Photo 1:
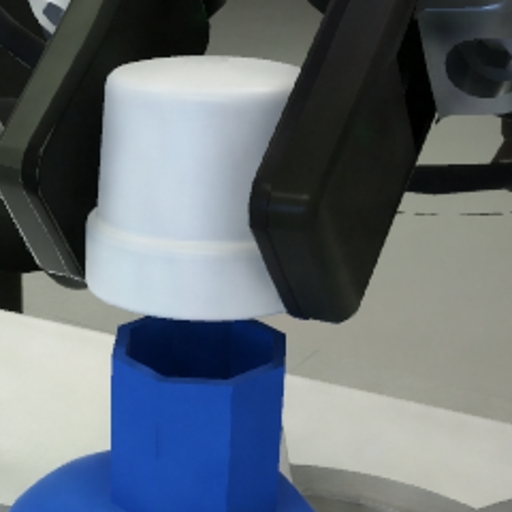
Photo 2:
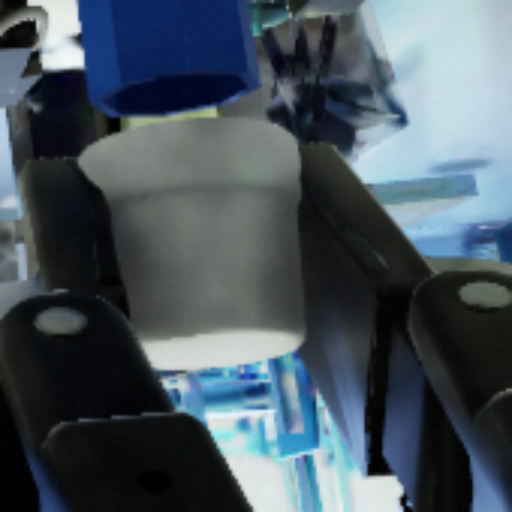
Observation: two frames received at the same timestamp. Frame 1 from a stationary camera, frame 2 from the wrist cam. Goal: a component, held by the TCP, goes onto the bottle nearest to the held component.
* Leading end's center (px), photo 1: (203, 284)
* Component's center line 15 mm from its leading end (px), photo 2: (199, 281)
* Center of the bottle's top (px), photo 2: (175, 94)
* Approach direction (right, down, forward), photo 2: [-0.10, -0.96, 0.28]
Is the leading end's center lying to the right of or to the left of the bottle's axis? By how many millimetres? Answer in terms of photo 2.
0.1 mm right
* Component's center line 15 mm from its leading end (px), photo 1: (207, 147)
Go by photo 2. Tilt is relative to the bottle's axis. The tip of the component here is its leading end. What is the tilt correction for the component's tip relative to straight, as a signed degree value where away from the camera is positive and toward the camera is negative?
-6°
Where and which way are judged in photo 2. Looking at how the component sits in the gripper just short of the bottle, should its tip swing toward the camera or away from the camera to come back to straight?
Its tip should swing 6° toward the camera.
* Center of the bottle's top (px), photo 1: (199, 344)
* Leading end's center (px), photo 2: (185, 154)
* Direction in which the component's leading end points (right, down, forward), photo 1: [0.01, 0.93, 0.36]
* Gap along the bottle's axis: 7.3 mm
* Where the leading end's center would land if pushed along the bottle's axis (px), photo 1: (200, 344)
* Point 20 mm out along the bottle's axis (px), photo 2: (200, 263)
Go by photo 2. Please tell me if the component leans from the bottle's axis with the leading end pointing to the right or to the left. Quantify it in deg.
2° right
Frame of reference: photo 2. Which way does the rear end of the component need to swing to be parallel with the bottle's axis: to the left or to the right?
Right
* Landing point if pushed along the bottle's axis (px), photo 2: (176, 94)
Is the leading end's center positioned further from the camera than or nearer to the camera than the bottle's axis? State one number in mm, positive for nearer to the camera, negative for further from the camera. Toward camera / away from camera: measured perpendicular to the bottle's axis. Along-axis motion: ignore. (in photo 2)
0.1
